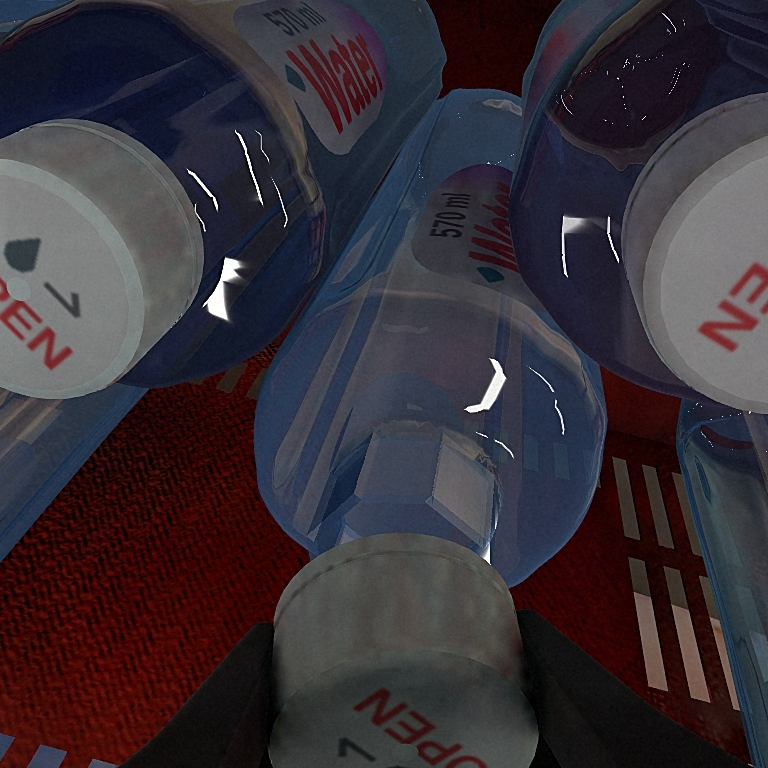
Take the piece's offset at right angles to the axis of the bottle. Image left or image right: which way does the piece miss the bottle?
Image right
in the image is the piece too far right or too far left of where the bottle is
too far right
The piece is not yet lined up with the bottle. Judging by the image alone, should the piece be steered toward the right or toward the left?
Toward the left
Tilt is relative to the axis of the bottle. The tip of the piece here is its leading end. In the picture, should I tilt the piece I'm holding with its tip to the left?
No
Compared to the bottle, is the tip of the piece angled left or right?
Left.
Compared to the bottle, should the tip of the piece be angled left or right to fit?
Right.
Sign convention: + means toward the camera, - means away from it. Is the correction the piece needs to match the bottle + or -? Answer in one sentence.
The correction is +.
